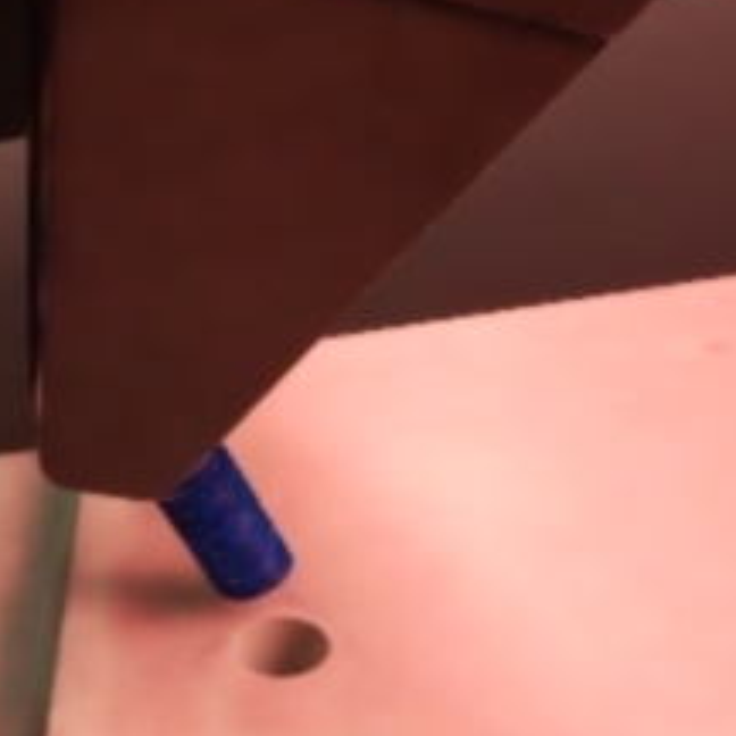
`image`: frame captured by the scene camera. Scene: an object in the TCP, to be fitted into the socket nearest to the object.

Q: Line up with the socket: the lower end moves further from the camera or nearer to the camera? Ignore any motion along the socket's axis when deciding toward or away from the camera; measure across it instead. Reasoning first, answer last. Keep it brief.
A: Lower end at (254, 574), socket at (279, 645)
Gap along the axis ≈ 3.6 mm
Pushed straight in, it lands at (255, 602)
Its miss has a component of 43.2 px further from the camera
Scale that way ≈ 6.19 px/mm
Offset = 43.2 / 6.19 = 7.0 mm
Answer: Nearer
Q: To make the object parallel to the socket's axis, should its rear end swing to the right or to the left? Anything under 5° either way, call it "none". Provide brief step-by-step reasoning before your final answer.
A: Lower end at (254, 574)
10 mm back along its center line: (209, 504)
If it were straight, that would be at (254, 487)
The difference has a component of 45.1 px to the left
At about 10.93 px/mm, that's 45.1 / 10.93 = 4.1 mm
Its rear end leans asin(4.1 / 10) = 24° that way, so its lower end points to the right
Answer: Right
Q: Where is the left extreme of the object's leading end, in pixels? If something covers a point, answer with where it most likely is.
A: (218, 587)
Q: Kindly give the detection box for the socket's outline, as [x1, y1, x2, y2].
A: [233, 616, 327, 675]
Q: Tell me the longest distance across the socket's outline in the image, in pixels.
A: 94
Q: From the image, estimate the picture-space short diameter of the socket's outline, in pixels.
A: 59
